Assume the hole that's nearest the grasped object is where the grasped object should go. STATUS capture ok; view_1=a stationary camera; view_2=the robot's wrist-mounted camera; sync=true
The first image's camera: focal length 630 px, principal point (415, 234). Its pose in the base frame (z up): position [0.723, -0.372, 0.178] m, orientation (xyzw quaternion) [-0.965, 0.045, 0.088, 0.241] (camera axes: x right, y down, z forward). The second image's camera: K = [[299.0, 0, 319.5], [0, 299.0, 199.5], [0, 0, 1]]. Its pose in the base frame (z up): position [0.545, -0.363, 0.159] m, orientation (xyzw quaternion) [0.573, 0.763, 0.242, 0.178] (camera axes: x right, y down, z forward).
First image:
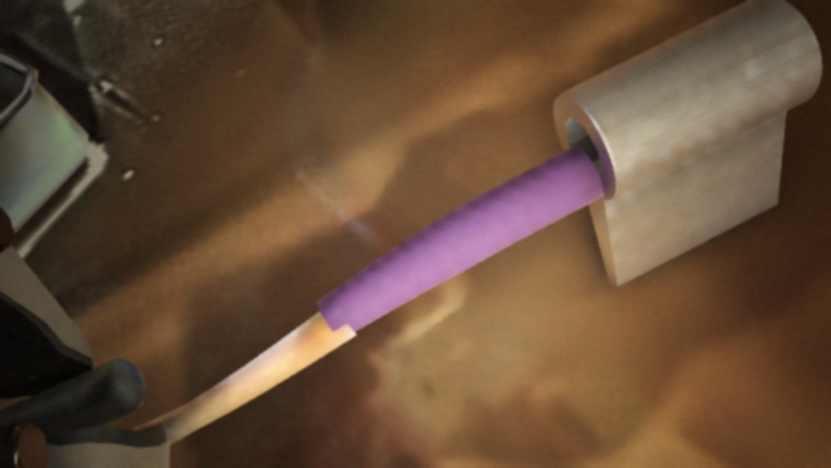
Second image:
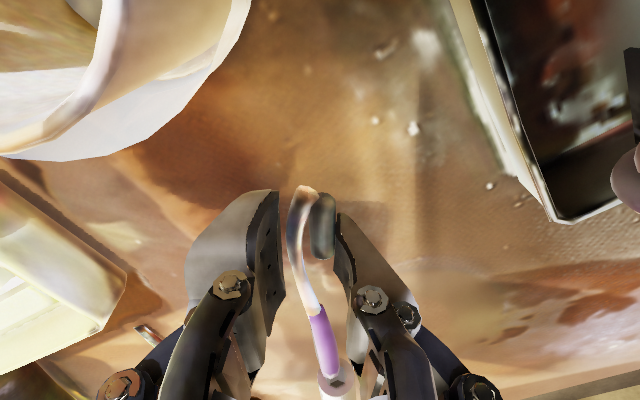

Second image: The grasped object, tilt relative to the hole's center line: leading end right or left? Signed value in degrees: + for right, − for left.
0

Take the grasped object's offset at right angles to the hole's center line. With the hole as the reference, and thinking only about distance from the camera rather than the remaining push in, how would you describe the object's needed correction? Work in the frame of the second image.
Closer to the camera

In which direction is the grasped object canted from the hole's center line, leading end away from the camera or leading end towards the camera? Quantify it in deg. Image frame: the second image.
Towards, 1 deg

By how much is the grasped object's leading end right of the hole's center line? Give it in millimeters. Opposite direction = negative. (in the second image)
-2.8
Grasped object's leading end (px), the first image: (587, 172)
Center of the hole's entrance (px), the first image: (582, 148)
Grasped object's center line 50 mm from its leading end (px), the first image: (379, 280)
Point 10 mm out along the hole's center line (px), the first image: (540, 169)
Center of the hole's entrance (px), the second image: (335, 375)
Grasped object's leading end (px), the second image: (330, 368)
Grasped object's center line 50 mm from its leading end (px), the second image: (323, 324)
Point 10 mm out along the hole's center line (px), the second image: (334, 368)
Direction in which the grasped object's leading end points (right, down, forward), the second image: [0.10, 0.82, 0.56]
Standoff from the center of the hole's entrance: 0.7 mm
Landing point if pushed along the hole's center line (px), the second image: (330, 369)
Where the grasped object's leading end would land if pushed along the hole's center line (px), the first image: (590, 171)

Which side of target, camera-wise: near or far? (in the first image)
Far.
